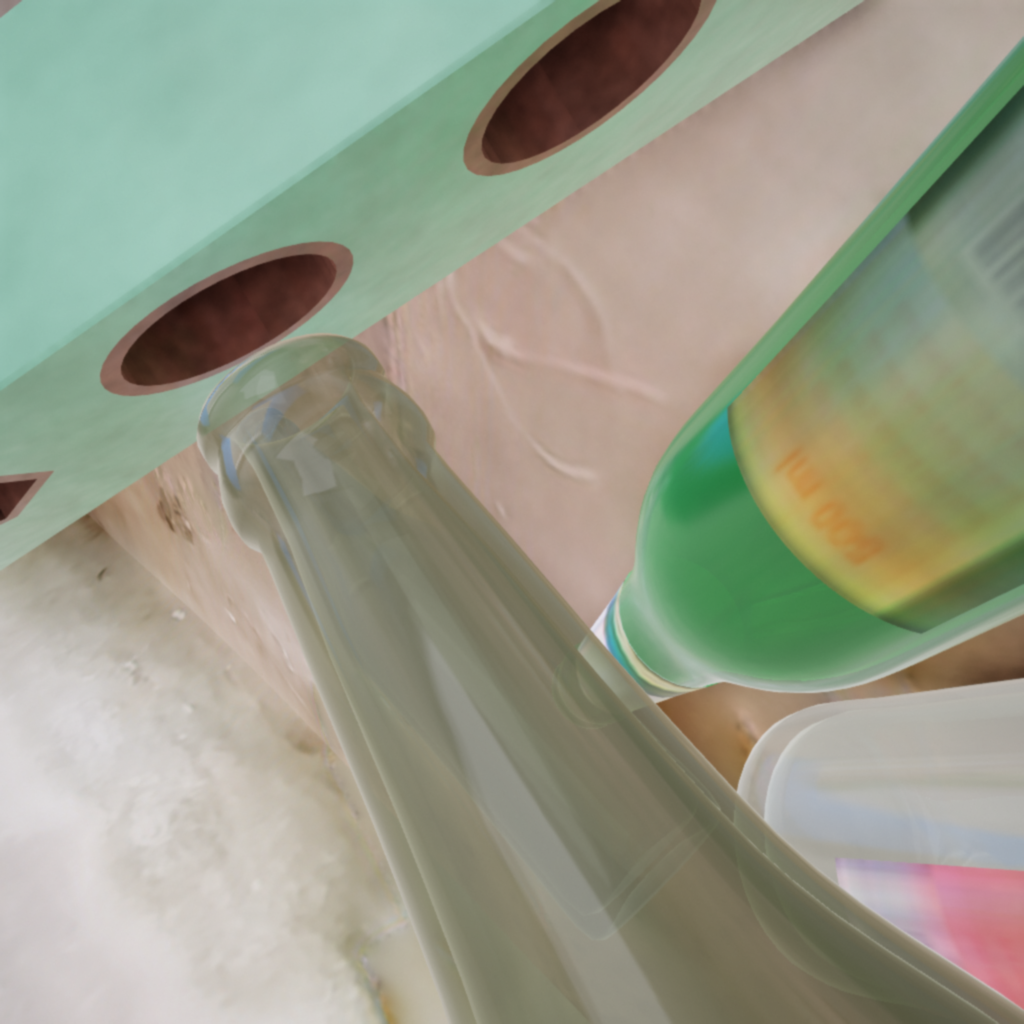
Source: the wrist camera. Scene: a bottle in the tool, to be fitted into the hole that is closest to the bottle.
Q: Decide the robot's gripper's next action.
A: Tilt the bottle's back end 20° farther from the camera, pivoting on its leading end. Then guide it straight in.
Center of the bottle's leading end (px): (285, 396)
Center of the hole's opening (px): (234, 323)
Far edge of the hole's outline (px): (252, 351)
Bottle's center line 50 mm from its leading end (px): (477, 702)
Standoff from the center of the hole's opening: 12.3 mm
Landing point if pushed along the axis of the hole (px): (237, 319)
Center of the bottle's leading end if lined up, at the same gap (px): (281, 399)
